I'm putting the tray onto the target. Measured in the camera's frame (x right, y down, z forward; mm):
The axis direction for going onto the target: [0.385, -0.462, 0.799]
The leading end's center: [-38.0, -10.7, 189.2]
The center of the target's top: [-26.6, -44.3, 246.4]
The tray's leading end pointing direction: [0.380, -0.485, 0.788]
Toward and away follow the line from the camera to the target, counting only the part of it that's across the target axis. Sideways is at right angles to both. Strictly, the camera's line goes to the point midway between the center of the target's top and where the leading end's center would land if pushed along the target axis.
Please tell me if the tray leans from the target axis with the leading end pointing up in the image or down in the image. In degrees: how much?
1.3° up
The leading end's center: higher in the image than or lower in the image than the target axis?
Lower
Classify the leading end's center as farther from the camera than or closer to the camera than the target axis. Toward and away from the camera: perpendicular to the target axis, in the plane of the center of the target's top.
Closer
